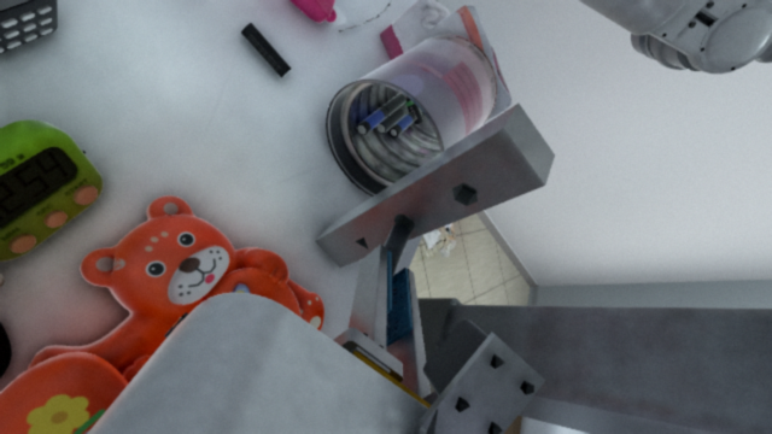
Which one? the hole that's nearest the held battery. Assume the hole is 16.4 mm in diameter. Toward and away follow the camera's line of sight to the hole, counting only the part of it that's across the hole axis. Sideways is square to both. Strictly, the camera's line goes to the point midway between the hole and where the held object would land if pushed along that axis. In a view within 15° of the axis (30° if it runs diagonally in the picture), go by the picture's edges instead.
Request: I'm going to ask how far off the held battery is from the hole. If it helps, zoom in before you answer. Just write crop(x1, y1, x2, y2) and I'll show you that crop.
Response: crop(330, 180, 460, 310)
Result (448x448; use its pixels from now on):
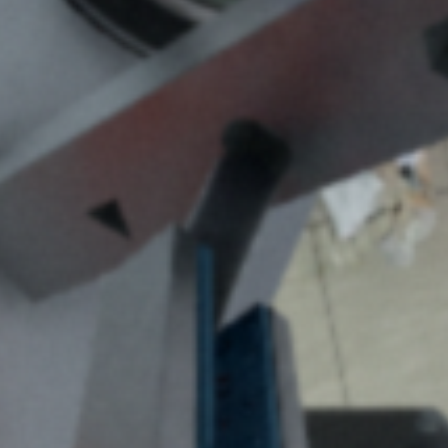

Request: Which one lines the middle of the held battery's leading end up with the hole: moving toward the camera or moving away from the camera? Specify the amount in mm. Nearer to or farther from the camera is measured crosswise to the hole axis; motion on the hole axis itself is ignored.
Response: 5.6 mm toward

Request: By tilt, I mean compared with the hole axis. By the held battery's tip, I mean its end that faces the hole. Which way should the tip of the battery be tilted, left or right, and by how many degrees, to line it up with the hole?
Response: Right, 9.4 degrees

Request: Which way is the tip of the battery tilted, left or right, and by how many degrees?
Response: Left, 9.4 degrees
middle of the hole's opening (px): x=256, y=150
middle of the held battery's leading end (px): x=249, y=169
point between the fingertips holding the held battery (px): x=197, y=303
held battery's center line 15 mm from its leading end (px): x=225, y=222
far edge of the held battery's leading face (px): x=238, y=184
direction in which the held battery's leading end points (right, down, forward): [0.35, -0.69, 0.63]
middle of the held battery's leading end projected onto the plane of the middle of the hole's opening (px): x=251, y=167
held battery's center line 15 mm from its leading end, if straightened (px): x=215, y=215
